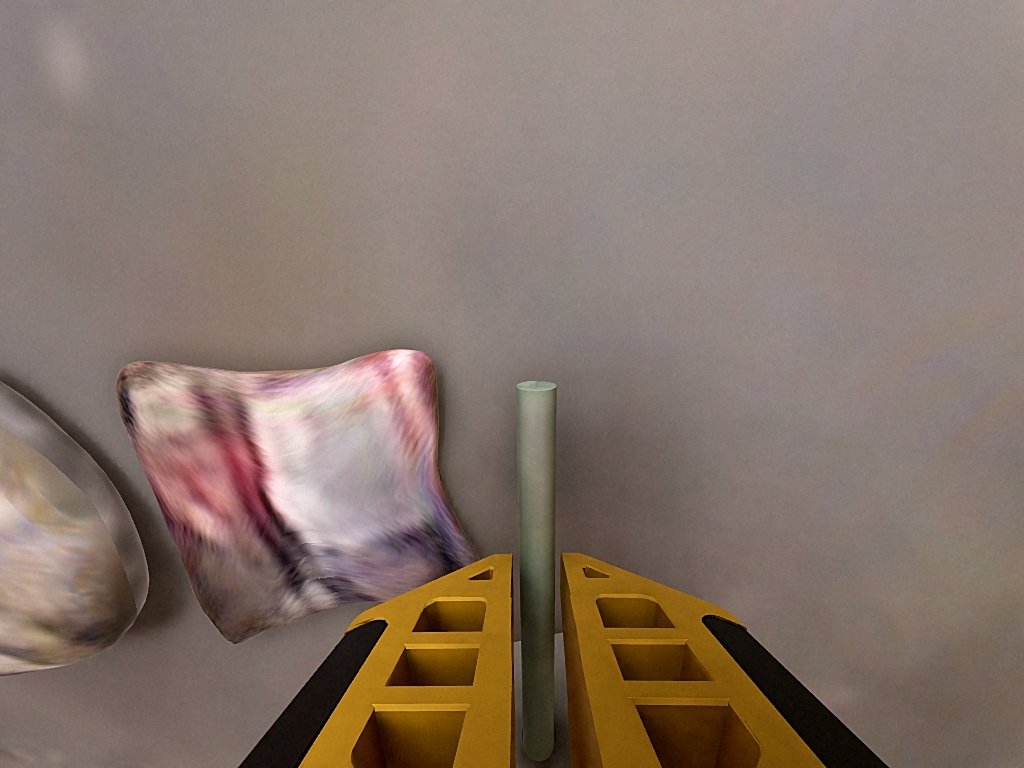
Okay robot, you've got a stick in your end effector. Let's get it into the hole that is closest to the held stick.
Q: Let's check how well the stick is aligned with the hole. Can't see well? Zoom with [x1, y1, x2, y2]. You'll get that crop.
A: [460, 618, 610, 768]
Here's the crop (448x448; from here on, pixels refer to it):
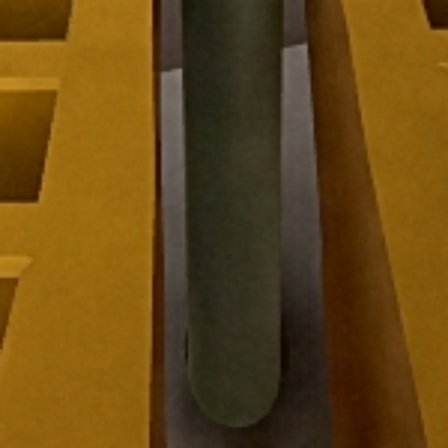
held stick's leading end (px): [234, 372]
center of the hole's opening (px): [237, 345]
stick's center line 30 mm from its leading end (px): [232, 101]
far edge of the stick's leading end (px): [233, 320]
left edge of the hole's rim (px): [183, 344]
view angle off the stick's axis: 32°
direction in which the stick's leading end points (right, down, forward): [0.02, 0.97, 0.25]
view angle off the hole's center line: 28°
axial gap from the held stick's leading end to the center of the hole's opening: 3.4 mm
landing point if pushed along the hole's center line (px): [234, 396]
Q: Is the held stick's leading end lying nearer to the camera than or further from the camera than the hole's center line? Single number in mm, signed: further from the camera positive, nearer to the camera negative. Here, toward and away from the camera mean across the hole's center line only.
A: -3.7
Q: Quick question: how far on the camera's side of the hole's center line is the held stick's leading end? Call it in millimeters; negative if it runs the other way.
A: 3.7
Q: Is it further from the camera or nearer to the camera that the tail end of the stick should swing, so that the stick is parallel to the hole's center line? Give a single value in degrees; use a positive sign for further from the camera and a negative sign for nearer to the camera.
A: -5
